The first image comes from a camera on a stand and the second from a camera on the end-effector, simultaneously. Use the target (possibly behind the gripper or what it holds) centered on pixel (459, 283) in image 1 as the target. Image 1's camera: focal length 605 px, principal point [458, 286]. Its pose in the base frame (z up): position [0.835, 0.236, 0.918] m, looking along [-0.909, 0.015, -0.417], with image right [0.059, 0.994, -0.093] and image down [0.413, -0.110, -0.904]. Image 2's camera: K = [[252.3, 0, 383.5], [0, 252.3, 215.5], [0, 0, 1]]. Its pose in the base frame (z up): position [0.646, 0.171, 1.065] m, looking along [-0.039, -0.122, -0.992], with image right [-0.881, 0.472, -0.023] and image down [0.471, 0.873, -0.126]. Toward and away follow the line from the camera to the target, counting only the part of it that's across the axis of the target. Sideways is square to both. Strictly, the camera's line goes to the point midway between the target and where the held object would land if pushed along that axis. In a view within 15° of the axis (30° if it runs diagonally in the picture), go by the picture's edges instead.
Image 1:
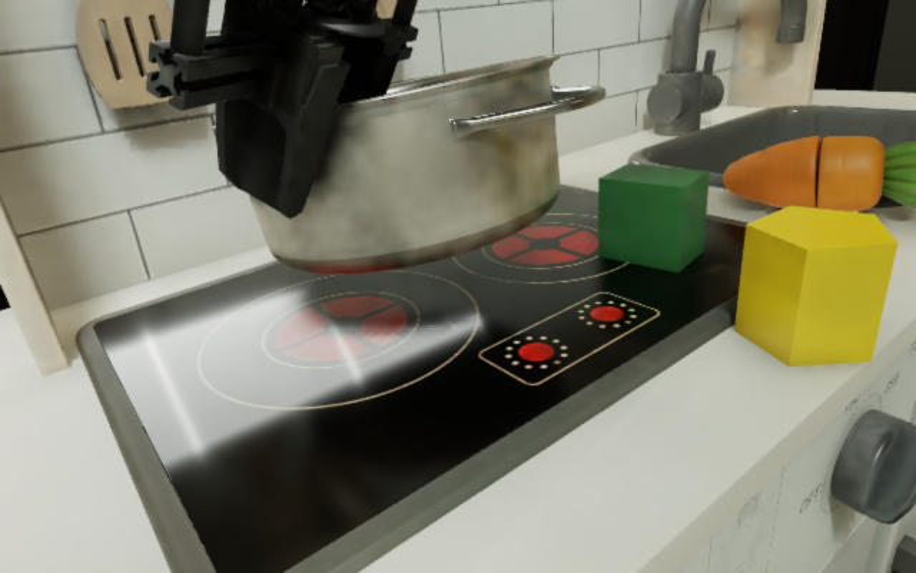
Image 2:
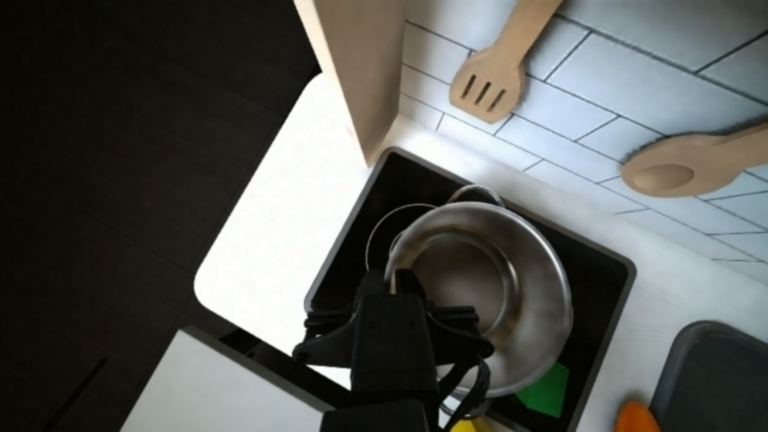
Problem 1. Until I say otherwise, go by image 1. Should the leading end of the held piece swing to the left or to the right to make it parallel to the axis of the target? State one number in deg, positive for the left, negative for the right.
5.4

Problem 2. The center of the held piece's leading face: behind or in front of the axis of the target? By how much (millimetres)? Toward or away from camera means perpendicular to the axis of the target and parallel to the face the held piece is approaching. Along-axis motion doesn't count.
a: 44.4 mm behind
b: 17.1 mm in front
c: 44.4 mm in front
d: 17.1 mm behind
b

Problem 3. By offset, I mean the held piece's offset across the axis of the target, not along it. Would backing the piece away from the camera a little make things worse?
No

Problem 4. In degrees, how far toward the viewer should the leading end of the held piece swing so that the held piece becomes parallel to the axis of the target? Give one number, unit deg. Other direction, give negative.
-4.3

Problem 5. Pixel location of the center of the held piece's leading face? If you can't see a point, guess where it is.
[418, 228]

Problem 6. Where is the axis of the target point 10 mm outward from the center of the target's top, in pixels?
[457, 261]

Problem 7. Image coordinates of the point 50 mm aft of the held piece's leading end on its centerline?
[389, 95]

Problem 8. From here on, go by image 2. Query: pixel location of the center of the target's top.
[469, 287]

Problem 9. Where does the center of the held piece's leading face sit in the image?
[455, 288]

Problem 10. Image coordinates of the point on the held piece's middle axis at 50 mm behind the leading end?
[475, 290]

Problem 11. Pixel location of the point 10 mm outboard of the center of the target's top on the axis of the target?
[472, 288]

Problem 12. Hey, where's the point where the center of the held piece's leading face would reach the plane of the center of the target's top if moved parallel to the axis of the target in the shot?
[446, 282]

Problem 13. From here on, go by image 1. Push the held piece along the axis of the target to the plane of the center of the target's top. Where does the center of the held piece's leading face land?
[428, 303]
